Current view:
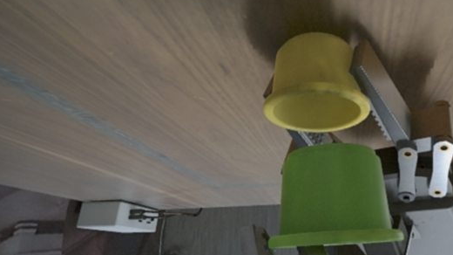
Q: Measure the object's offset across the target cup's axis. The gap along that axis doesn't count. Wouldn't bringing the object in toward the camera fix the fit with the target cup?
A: No
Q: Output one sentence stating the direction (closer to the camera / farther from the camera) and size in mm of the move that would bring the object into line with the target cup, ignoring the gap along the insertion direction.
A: Move it 24.9 mm farther from the camera.
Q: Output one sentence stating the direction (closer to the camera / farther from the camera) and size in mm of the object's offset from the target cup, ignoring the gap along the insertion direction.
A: The object is 24.9 mm closer to the camera.
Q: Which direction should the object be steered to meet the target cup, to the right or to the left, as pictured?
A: It should be steered to the left.
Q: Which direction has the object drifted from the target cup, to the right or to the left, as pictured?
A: It has drifted to the right.
